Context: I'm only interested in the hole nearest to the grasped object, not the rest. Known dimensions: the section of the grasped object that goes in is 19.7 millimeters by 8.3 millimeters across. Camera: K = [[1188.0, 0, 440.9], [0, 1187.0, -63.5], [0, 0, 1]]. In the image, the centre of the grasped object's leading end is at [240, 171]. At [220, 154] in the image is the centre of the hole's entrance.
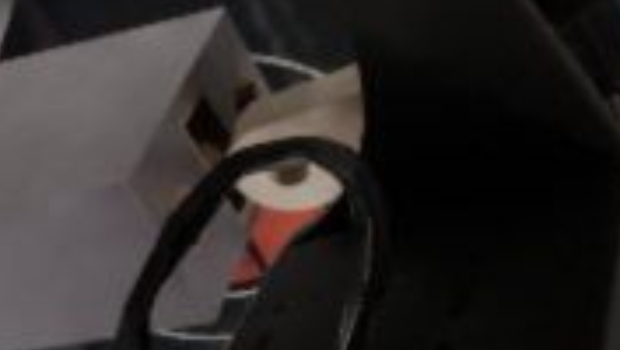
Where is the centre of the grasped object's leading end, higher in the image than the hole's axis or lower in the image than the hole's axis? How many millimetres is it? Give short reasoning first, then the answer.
Leading end at [240, 171], hole at [220, 154]
Gap along the axis ≈ 3.0 mm
Pushed straight in, it lands at [224, 174]
Its miss has a component of 20.2 px down in the image
Scale that way ≈ 5.91 px/mm
Offset = 20.2 / 5.91 = 3.4 mm
=> lower, 3.4 mm
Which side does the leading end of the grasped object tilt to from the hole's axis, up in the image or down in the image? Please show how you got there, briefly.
Leading end at [240, 171]
10 mm back along its center line: [289, 152]
If it were straight, that would be at [291, 161]
The difference has a component of 9.4 px up in the image
At about 6.04 px/mm, that's 9.4 / 6.04 = 1.6 mm
Its tail end leans asin(1.6 / 10) = 9° that way, so its leading end points down in the image
=> down
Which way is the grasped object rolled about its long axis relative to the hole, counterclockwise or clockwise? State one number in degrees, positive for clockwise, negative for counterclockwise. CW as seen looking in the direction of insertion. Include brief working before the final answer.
Across its leading end, its midline runs from [222, 150] to [256, 191]
Matched to the hole, that would run from [223, 149] to [256, 193]
So it's rolled about 4° counterclockwise
=> -4
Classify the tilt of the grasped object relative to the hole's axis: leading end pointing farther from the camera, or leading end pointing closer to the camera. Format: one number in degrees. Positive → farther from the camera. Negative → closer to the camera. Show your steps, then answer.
If it were straight, the grasped object would be seen about 60° from end-on
It's seen about 61° from end-on
Its tail end leans 61 - 60 = 1° farther from the camera, so its leading end points closer to the camera
=> -1
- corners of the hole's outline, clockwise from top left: [202, 93], [253, 180], [238, 216], [184, 126]
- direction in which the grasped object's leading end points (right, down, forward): [-0.88, 0.38, 0.28]
